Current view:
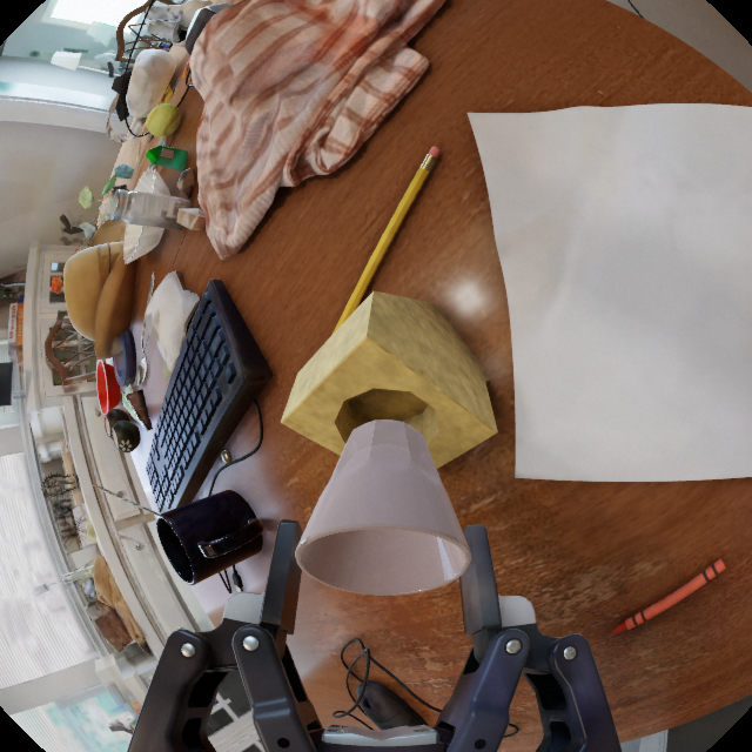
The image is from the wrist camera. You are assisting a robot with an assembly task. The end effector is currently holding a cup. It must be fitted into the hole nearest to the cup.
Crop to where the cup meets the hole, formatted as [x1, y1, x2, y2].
[220, 320, 550, 650]
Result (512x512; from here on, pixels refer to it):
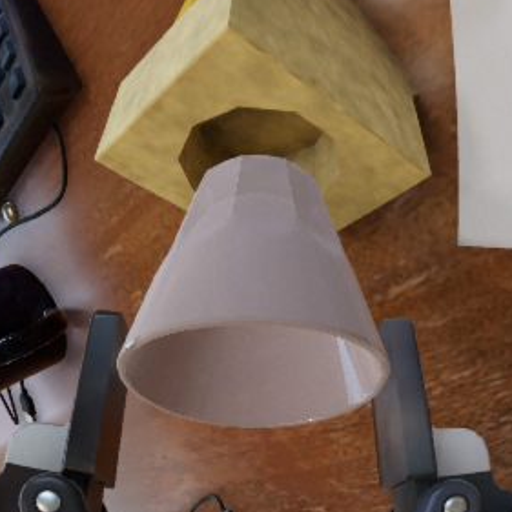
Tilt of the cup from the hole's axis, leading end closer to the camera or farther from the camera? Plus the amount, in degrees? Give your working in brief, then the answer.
If it were straight, the cup would be seen about 52° from end-on
It's seen about 47° from end-on
Its rear end leans 52 - 47 = 5° closer to the camera, so its leading end points farther from the camera
=> 5° farther
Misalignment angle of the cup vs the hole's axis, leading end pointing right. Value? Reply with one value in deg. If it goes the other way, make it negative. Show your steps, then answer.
Leading end at (257, 198)
50 mm back along its center line: (254, 358)
If it were straight, that would be at (247, 365)
The difference has a component of 5.6 px right
At about 4.45 px/mm, that's 5.6 / 4.45 = 1.3 mm
Its rear end leans asin(1.3 / 50) = 1° that way, so its leading end points left
=> -1
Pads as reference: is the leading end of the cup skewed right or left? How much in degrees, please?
1° right
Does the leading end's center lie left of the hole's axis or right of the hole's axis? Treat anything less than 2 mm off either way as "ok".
ok
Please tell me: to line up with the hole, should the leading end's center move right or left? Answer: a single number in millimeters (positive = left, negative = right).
0.1
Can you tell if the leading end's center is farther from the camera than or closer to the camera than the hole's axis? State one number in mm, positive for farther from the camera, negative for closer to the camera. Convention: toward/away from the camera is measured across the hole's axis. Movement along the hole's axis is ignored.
2.0
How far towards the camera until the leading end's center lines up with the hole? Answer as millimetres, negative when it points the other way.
2.0
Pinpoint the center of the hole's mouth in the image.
(259, 166)
